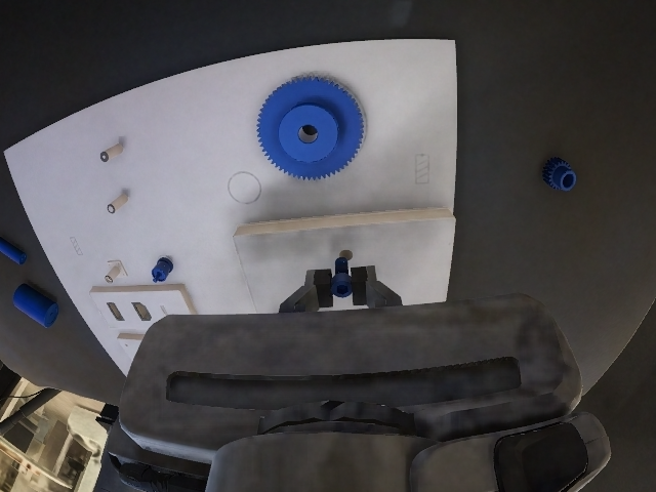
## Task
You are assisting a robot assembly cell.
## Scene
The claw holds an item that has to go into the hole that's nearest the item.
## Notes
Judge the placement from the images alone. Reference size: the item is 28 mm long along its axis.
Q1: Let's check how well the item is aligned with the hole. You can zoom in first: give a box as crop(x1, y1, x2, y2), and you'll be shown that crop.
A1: crop(290, 210, 400, 320)
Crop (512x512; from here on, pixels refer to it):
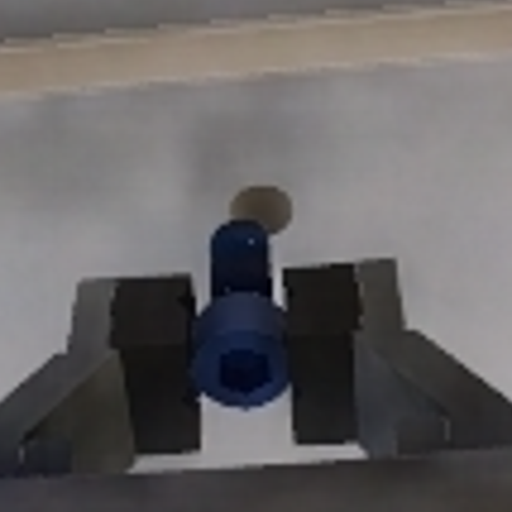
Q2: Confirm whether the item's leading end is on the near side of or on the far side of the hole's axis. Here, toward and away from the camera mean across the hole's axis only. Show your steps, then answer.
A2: Leading end at (240, 240), hole at (261, 211)
Gap along the axis ≈ 9.7 mm
Pushed straight in, it lands at (239, 202)
Its miss has a component of 10.1 px to the near side
Scale that way ≈ 5.76 px/mm
Offset = 10.1 / 5.76 = 1.8 mm
Answer: Near side
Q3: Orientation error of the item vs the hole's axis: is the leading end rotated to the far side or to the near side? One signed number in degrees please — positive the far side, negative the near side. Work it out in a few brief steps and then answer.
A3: Leading end at (240, 240)
20 mm back along its center line: (239, 330)
If it were straight, that would be at (241, 330)
The difference has a component of 0.6 px to the far side
At about 6.12 px/mm, that's 0.6 / 6.12 = 0.1 mm
Its rear end leans asin(0.1 / 20) = 0° that way
Answer: 0
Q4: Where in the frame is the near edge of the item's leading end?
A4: (239, 215)
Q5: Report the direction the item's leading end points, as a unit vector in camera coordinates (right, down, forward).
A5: [0.04, -0.54, 0.84]
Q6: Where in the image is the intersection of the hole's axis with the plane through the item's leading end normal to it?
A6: (262, 250)
